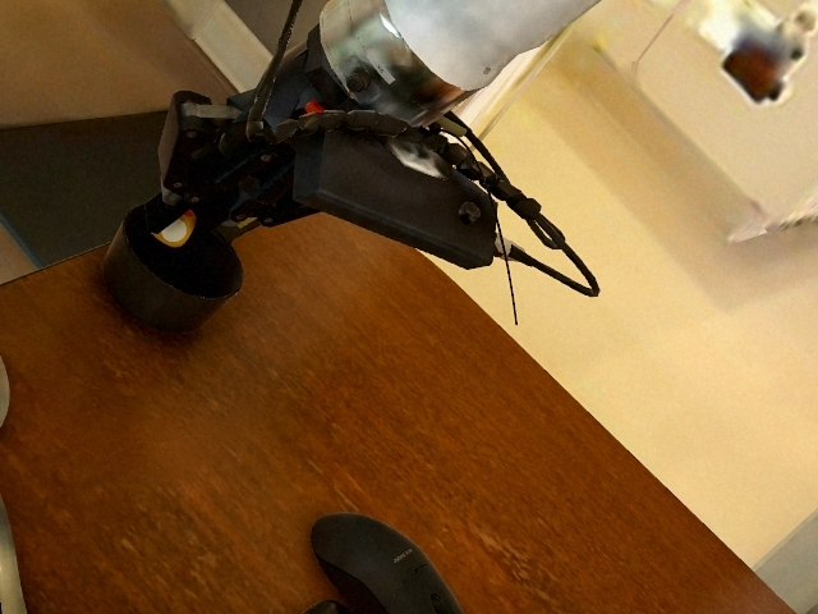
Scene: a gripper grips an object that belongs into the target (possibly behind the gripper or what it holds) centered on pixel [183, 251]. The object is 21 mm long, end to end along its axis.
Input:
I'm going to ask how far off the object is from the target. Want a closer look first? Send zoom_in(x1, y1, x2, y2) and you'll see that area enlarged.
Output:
zoom_in(40, 50, 350, 360)
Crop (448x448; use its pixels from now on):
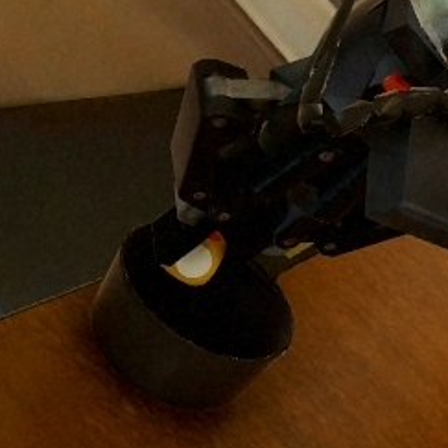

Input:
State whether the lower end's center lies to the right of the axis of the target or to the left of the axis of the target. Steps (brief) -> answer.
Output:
Lower end at (178, 271), target at (207, 291)
Gap along the axis ≈ 2.4 mm
Pushed straight in, it lands at (176, 275)
Its miss has a component of 34.7 px to the left
Scale that way ≈ 2.41 px/mm
Offset = 34.7 / 2.41 = 14.4 mm
=> Left

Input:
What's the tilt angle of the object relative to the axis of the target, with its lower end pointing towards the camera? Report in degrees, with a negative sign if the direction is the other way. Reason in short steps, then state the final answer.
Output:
If it were straight, the object would be seen about 58° from end-on
It's seen about 72° from end-on
Its top leans 72 - 58 = 14° further from the camera, so its lower end points nearer to the camera
=> +14

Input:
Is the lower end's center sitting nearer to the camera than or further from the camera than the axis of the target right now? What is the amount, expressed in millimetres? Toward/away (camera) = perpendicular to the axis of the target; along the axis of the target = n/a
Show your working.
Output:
Lower end at (178, 271), target at (207, 291)
Gap along the axis ≈ 2.4 mm
Pushed straight in, it lands at (176, 275)
Its miss has a component of 5.5 px nearer to the camera
Scale that way ≈ 1.27 px/mm
Offset = 5.5 / 1.27 = 4.3 mm
=> 4.3 mm nearer

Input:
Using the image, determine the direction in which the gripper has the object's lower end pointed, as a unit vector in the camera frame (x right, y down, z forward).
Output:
[-0.56, 0.78, 0.27]

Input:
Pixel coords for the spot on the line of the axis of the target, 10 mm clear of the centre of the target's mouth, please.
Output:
(219, 274)

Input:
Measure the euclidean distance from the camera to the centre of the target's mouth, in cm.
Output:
110.9 cm

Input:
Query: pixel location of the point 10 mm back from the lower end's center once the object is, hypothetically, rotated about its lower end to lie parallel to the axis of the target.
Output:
(190, 255)
